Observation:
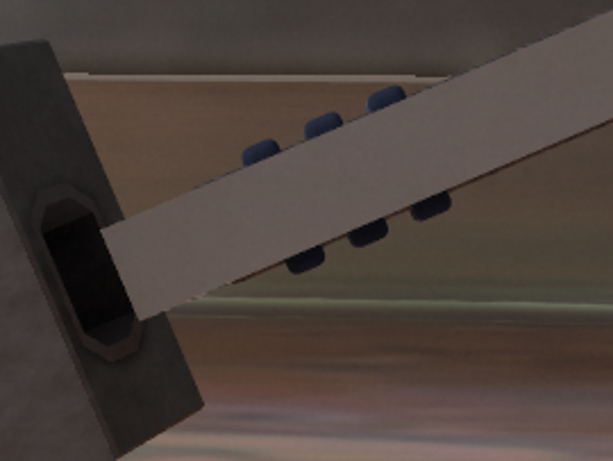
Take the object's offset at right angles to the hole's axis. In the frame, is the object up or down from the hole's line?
It's down from the line in the frame.
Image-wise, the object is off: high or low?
Low
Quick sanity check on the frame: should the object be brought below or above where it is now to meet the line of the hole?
Above
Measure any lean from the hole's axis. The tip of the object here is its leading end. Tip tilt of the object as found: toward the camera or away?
As found, the tip is tilted 14° toward the camera.
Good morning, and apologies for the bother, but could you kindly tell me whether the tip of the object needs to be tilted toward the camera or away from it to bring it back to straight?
Away
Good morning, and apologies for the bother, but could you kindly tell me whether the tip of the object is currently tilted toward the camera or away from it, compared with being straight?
Toward
